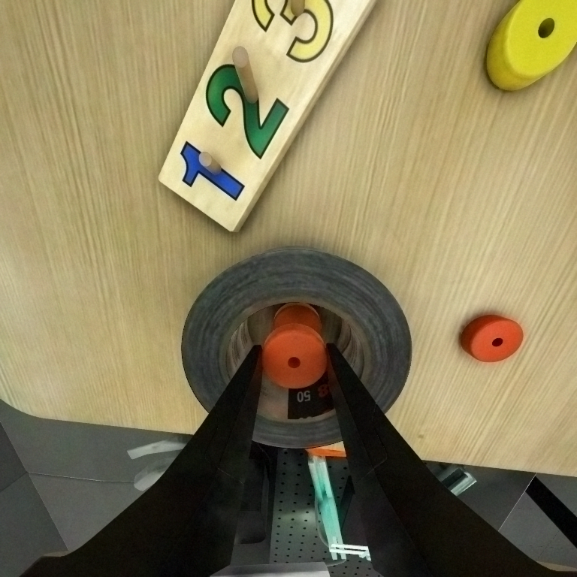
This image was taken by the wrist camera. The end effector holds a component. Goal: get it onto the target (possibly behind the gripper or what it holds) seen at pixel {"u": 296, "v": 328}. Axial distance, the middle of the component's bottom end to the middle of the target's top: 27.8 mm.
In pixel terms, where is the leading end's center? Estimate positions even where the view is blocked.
(294,351)
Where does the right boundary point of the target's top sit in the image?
(321,328)
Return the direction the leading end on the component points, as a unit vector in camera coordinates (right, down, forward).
[0.03, -0.22, 0.98]
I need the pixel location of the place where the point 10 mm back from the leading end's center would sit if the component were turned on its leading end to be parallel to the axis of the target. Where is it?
(294,362)
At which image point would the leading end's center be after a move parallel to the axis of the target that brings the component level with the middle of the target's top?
(294,328)
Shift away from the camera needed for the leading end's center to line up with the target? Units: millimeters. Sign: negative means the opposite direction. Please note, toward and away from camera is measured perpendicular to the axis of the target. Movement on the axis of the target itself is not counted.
0
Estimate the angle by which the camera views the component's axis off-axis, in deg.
32 degrees
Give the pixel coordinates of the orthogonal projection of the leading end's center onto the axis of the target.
(297,351)
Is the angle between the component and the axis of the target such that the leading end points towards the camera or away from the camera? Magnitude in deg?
Away, 3 degrees
